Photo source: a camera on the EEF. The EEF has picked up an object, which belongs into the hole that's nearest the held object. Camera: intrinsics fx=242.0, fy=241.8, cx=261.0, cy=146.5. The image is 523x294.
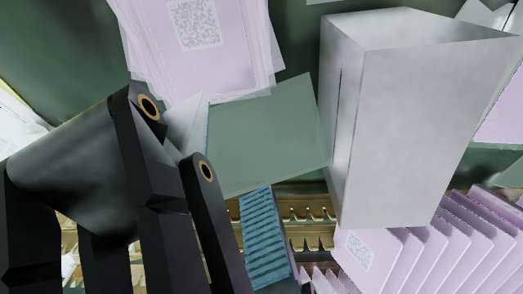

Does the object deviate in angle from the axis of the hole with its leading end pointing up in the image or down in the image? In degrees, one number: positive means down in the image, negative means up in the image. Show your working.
Leading end at [321, 124]
50 mm back along its center line: [238, 152]
If it were straight, that would be at [234, 130]
The difference has a component of 22.2 px down in the image
At about 1.71 px/mm, that's 22.2 / 1.71 = 13.0 mm
Its rear end leans asin(13.0 / 50) = 15° that way, so its leading end points up in the image
Answer: -15
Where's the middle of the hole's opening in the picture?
[336, 123]
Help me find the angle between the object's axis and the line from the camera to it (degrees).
80
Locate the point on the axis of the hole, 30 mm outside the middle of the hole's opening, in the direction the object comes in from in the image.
[281, 127]
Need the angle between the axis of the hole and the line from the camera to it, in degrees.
77
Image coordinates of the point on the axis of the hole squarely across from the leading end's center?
[322, 124]
